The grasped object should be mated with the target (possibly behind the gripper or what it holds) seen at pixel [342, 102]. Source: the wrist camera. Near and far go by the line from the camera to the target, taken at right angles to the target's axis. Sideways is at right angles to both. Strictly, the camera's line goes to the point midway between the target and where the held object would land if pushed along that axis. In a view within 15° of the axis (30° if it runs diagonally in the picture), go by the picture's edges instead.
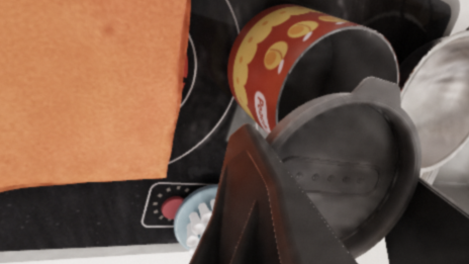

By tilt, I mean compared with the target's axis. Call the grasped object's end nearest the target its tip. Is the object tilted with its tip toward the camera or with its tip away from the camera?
It's tilted 7° with its tip away from the camera.

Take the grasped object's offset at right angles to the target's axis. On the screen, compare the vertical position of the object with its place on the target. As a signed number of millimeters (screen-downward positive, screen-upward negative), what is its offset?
+25.9 mm

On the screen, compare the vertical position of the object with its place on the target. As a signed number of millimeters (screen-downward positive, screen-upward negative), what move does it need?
-25.9 mm

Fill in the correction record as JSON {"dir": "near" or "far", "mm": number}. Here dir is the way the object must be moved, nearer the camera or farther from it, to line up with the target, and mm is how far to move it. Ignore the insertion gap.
{"dir": "far", "mm": 13.3}

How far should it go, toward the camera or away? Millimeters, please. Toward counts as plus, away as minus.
-13.3 mm
